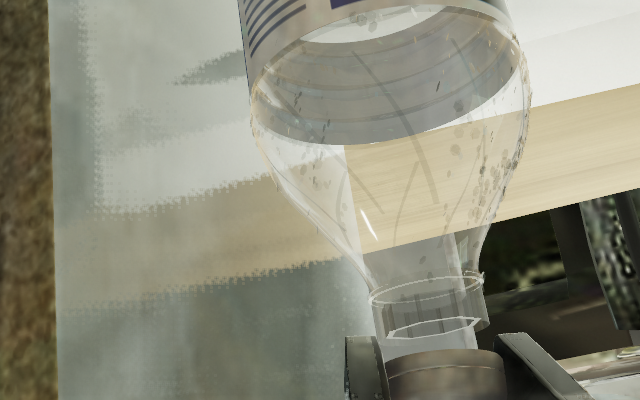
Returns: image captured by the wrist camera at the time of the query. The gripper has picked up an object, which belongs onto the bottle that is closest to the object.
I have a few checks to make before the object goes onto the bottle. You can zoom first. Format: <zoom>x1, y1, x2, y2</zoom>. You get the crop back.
<zoom>380, 220, 560, 400</zoom>
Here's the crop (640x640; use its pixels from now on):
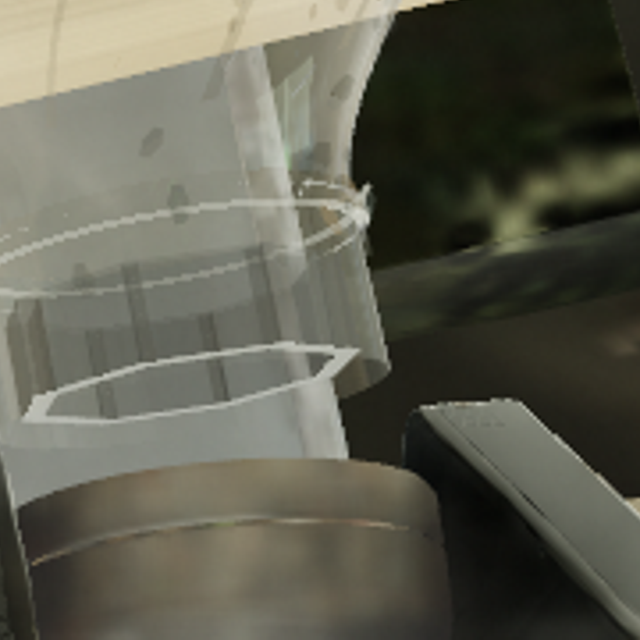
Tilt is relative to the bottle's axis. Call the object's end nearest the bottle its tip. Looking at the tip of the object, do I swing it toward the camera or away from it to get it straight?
Toward
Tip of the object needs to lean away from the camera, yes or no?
No
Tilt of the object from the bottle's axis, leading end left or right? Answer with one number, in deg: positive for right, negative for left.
4
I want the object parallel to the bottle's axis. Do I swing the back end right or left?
Right
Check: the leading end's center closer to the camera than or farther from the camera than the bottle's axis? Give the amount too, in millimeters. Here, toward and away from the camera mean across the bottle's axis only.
Farther, 1.5 mm
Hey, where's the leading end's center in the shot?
[212, 512]
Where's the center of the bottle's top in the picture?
[188, 386]
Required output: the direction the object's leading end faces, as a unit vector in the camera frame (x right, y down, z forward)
[-0.06, -0.90, 0.43]
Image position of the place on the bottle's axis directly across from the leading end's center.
[212, 509]
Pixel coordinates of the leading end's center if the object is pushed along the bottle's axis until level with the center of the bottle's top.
[188, 390]
